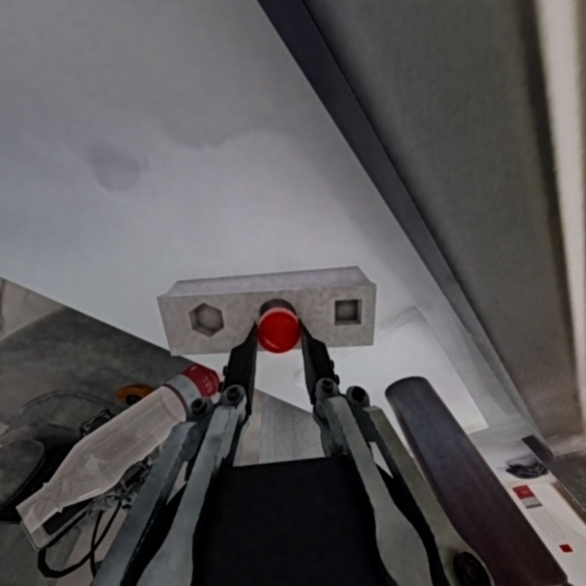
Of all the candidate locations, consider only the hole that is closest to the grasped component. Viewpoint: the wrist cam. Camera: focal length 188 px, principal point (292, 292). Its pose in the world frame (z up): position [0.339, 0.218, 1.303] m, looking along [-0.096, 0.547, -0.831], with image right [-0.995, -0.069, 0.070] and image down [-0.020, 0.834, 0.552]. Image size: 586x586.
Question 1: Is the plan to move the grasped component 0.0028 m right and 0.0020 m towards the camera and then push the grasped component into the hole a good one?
No. That move goes the wrong way. Tilt the grasped component's rear end 5 deg left, pivoting on its leading end. Move the grasped component 0.0028 m left and 0.0020 m towards the camera. Then slide it straight in.

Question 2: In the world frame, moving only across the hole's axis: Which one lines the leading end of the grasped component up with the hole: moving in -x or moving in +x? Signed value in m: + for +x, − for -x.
+0.0025

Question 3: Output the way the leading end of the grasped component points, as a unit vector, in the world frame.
[0.01, 0.33, -0.94]

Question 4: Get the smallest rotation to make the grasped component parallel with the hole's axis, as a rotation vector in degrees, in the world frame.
[-1, 5, 2]

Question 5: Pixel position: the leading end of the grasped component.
(278, 325)

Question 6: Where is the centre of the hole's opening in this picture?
(276, 316)

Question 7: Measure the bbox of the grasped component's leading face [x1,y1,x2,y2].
[258, 307, 297, 343]

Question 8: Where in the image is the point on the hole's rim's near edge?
(280, 298)

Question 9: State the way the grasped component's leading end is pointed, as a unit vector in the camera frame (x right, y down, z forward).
[-0.10, -0.24, 0.97]

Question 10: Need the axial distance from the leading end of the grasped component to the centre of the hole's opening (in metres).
0.0134 m

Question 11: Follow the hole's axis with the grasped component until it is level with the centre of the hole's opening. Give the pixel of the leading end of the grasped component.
(279, 319)
